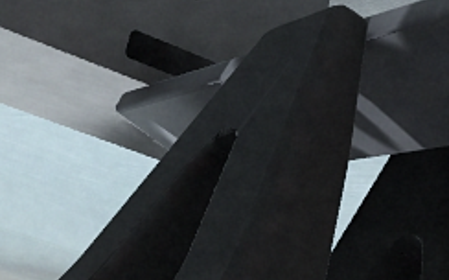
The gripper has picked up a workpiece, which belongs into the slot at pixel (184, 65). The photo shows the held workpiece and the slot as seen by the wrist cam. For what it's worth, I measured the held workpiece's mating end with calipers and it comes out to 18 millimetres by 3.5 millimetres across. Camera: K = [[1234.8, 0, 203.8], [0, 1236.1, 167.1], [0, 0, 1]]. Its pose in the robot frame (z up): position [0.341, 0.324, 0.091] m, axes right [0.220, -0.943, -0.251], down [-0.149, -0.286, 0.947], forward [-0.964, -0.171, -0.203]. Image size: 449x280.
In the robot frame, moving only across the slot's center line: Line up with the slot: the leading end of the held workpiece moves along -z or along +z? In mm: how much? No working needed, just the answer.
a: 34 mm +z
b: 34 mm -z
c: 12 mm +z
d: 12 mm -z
d
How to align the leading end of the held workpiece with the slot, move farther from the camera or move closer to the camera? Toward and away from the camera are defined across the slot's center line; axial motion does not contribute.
farther
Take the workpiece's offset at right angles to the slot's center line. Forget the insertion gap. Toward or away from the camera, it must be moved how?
Away from the camera
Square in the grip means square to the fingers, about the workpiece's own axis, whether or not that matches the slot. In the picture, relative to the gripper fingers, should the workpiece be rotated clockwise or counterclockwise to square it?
It should be rotated counterclockwise.
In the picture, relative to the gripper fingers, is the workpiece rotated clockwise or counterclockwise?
It's rotated clockwise.
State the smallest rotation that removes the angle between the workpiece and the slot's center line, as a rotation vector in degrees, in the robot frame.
[0, -1, -1]
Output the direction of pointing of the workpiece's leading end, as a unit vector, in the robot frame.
[-0.96, 0.26, 0.01]
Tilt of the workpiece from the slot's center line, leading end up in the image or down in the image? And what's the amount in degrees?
1° down
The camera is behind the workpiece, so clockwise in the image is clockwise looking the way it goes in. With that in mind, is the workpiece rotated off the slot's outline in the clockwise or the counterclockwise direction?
It's rotated off in the clockwise direction.
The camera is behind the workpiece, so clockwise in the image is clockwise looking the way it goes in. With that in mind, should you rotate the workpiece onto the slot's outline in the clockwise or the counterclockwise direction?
Rotate it in the counterclockwise direction.
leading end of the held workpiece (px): (169, 137)
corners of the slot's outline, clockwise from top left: (131, 28), (242, 73), (235, 100), (124, 56)
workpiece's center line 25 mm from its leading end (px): (260, 116)
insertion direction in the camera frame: [-0.47, 0.07, 0.88]
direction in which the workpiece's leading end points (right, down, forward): [-0.46, 0.08, 0.88]
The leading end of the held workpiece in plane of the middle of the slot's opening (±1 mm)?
no
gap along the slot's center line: 6 mm
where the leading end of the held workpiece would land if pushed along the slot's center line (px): (152, 140)
